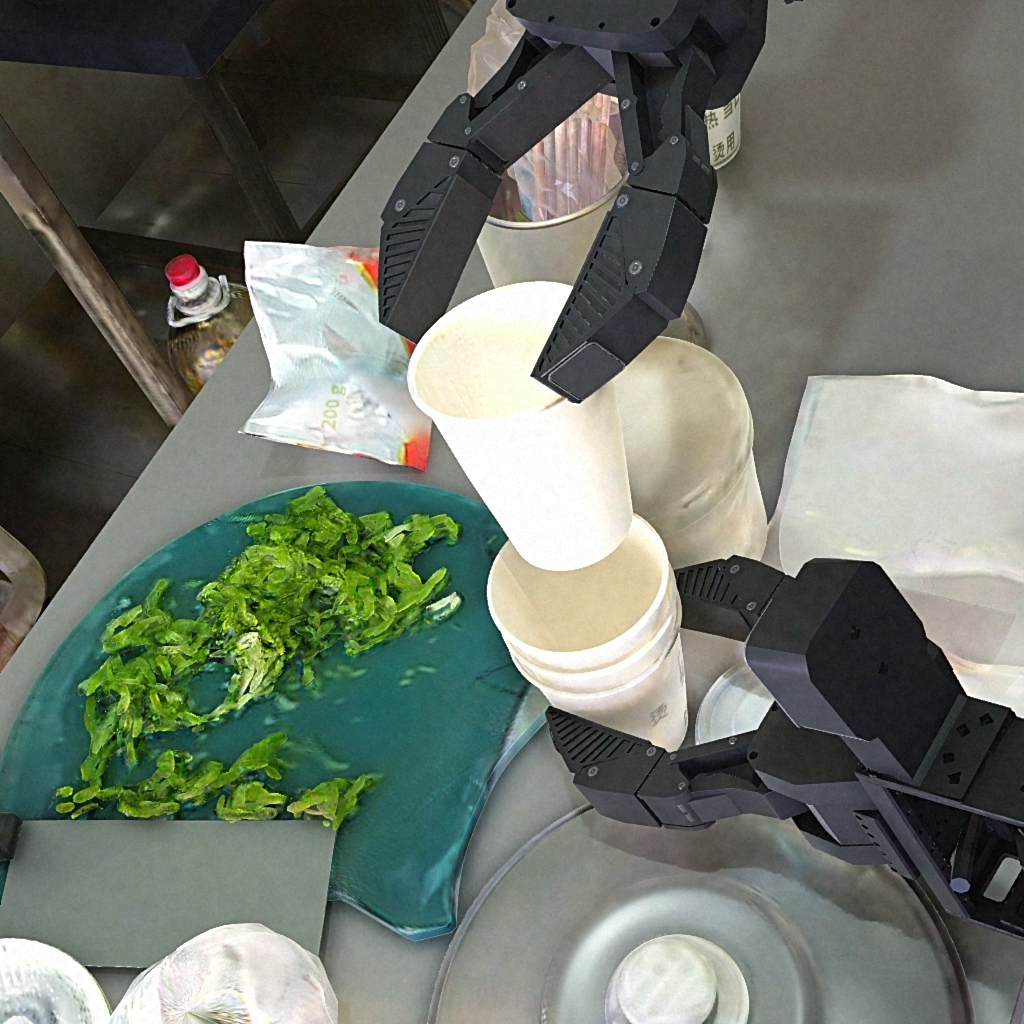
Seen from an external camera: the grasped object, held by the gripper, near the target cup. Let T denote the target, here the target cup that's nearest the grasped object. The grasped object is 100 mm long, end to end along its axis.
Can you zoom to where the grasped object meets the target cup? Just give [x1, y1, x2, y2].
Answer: [390, 350, 810, 770]
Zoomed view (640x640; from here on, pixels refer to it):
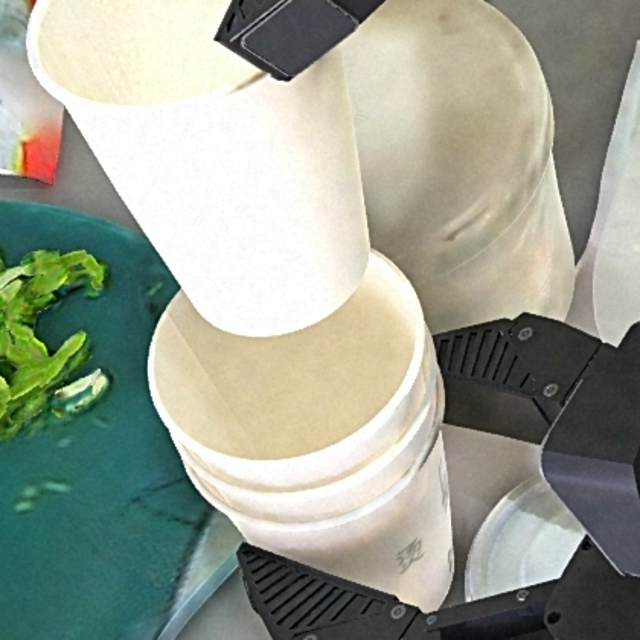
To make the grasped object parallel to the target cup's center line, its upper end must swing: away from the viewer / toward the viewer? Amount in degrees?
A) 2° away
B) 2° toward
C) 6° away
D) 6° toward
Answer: D
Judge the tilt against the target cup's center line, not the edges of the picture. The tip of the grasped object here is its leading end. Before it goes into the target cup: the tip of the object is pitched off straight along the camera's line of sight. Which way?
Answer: Toward the lens
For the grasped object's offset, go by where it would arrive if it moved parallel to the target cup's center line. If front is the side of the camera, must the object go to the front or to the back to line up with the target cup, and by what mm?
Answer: To the front, 12.1 mm.
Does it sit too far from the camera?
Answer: Yes.
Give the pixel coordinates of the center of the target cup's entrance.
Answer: (283, 345)
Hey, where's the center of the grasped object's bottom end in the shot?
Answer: (279, 265)
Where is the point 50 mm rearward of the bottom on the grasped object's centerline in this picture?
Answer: (231, 139)
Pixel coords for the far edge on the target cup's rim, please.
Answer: (243, 249)
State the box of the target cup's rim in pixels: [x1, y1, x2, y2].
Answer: [155, 237, 415, 460]
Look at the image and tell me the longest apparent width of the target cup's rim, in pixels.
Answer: 268 px
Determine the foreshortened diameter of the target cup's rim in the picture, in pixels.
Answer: 214 px
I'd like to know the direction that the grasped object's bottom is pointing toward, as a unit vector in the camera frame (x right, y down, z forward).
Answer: [0.28, 0.67, 0.69]
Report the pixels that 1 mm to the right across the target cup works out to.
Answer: 3.6
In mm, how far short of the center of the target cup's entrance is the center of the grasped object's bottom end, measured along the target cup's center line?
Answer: 18.8 mm
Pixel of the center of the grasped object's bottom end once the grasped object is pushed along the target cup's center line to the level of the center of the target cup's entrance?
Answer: (294, 303)
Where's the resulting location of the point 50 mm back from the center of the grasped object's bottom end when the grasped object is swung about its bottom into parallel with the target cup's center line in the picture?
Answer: (232, 154)
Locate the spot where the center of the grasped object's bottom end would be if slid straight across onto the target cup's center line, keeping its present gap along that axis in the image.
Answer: (267, 307)
